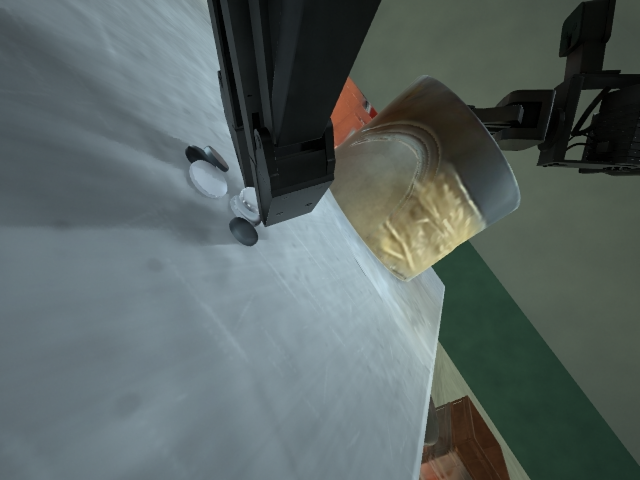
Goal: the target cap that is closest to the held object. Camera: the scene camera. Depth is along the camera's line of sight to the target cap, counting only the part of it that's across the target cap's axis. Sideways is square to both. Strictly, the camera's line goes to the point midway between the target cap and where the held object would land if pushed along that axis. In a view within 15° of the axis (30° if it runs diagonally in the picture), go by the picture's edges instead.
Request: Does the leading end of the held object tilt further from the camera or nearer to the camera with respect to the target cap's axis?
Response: further
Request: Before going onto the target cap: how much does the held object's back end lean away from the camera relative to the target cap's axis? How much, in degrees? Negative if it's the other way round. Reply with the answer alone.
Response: -10
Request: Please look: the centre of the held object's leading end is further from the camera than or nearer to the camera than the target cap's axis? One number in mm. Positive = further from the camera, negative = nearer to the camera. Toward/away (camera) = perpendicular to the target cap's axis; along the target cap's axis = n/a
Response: 0.7
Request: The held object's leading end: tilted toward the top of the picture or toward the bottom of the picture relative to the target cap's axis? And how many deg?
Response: down, 15 degrees
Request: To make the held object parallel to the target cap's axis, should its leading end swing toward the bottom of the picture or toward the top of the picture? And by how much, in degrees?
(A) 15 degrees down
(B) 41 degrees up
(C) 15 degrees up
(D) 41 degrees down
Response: C
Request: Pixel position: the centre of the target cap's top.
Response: [248, 208]
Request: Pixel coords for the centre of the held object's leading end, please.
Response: [257, 202]
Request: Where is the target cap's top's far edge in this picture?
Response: [254, 203]
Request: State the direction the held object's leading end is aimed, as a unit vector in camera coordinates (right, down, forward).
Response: [-0.54, 0.65, 0.54]
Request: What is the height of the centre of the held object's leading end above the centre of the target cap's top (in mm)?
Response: 5.7 mm
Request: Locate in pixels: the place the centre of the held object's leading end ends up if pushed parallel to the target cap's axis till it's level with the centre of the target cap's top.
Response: [249, 209]
